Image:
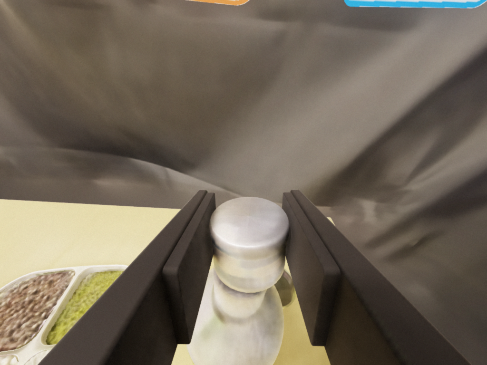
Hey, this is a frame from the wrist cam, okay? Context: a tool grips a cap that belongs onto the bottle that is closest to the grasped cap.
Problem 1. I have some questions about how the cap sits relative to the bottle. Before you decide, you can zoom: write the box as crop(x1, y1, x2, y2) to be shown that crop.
crop(160, 190, 310, 340)
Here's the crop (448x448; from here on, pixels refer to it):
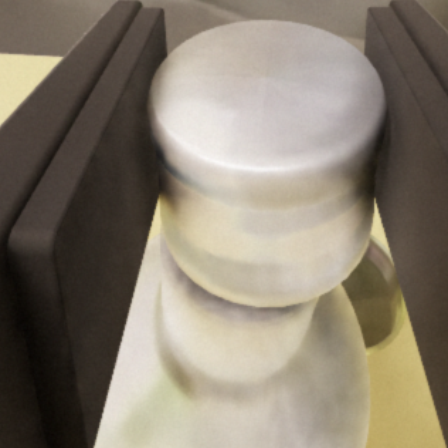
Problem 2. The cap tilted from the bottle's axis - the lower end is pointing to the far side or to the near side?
Near side
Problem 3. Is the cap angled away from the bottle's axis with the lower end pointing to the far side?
No
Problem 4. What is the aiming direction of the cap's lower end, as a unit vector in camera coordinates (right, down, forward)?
[0.01, 0.90, 0.44]
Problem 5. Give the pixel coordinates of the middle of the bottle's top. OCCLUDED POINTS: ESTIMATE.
(247, 228)
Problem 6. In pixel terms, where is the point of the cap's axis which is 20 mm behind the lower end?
(266, 92)
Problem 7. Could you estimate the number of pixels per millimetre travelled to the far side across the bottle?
6.2
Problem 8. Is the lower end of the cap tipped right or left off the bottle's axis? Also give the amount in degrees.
Right, 7°
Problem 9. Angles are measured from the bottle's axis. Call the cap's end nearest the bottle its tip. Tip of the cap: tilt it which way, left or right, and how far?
7° to the left
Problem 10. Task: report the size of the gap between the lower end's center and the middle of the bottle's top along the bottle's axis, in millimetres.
11.0 mm
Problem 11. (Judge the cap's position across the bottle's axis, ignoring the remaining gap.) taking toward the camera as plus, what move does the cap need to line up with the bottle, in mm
-2.5 mm
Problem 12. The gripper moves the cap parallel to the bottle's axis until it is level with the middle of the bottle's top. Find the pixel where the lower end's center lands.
(258, 246)
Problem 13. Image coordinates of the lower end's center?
(266, 207)
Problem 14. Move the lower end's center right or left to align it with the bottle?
Left
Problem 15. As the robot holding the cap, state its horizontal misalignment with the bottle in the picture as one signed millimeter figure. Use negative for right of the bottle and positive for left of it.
-2.2 mm
